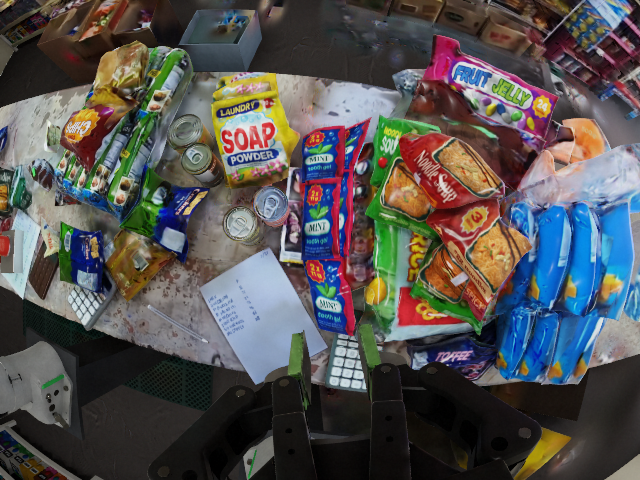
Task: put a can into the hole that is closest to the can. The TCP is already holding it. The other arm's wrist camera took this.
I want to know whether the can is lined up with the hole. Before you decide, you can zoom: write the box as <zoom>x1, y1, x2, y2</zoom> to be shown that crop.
<zoom>0, 190, 100, 290</zoom>
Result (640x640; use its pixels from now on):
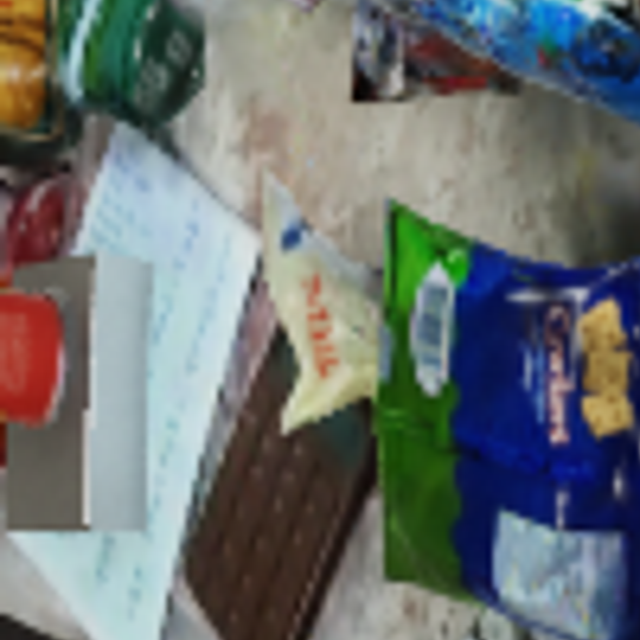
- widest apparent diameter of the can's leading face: 135 px
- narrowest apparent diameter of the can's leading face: 51 px
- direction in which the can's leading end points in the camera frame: [-0.01, 0.10, 0.99]
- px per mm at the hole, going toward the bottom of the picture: 2.5
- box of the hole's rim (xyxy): [21, 286, 78, 423]
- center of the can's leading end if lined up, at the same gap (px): [39, 353]

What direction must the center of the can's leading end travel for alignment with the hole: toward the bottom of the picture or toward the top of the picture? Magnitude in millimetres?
Hard to tell from this view: probably between 9.0 mm up and 3.0 mm down. A closer look or another angle would help.
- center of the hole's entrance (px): [49, 354]
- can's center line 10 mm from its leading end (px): [22, 357]

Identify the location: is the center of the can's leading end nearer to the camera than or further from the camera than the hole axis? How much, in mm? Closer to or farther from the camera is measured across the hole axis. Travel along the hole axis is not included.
Unclear from this view: probably between 7.0 mm nearer and 19.0 mm further. A closer look or another angle would help.
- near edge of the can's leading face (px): [66, 363]

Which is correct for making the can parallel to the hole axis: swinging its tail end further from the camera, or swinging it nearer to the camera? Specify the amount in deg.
nearer, 2°
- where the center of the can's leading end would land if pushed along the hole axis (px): [50, 361]
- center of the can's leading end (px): [40, 360]
